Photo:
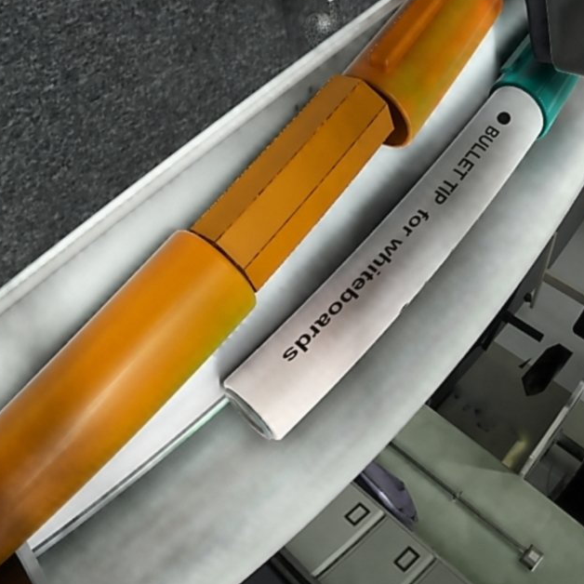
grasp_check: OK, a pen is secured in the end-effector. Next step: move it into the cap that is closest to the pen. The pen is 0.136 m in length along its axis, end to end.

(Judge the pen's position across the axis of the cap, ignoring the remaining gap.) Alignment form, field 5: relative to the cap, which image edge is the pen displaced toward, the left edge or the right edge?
Left edge
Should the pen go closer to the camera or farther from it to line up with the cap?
Farther
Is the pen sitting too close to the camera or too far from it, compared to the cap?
Too close
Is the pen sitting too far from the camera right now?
No
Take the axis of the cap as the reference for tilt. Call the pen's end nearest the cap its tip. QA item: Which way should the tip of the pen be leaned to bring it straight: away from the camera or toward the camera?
The tip should be leaned 5° toward the camera.
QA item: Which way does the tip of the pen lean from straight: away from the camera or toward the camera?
The tip leans 5° away from the camera.
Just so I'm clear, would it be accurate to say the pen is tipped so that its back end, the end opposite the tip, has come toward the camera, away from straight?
Yes
